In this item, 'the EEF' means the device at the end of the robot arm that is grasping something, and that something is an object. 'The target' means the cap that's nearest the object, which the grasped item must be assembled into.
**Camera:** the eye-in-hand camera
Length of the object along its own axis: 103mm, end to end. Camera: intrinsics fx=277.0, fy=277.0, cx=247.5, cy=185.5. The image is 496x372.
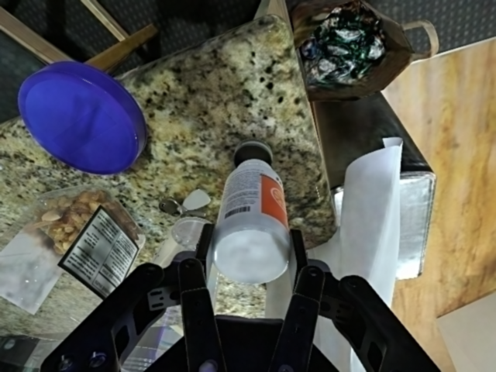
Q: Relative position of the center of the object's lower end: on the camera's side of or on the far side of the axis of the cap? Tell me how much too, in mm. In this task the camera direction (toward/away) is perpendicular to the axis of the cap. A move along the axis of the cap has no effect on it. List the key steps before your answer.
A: Leading end at [254, 176], cap at [252, 161]
Gap along the axis ≈ 28.5 mm
Pushed straight in, it lands at [256, 159]
Its miss has a component of 3.2 px towards the camera
Scale that way ≈ 0.8 px/mm
Offset = 3.2 / 0.8 = 4.0 mm
=> camera's side, 4.0 mm
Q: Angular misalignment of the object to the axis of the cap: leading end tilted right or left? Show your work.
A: Leading end at [254, 176]
50 mm back along its center line: [253, 208]
If it were straight, that would be at [249, 216]
The difference has a component of 2.5 px right
At about 1.27 px/mm, that's 2.5 / 1.27 = 2.0 mm
Its rear end leans asin(2.0 / 50) = 2° that way, so its leading end points left
=> left
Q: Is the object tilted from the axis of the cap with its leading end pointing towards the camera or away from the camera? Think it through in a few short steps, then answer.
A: Leading end at [254, 176]
50 mm back along its center line: [253, 208]
If it were straight, that would be at [249, 216]
The difference has a component of 7.9 px towards the camera
At about 0.87 px/mm, that's 7.9 / 0.87 = 9.1 mm
Its rear end leans asin(9.1 / 50) = 10° that way, so its leading end points away from the camera
=> away
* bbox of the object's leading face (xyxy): [234, 159, 274, 193]
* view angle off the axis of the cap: 36°
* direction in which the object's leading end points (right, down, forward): [0.04, -0.51, 0.86]
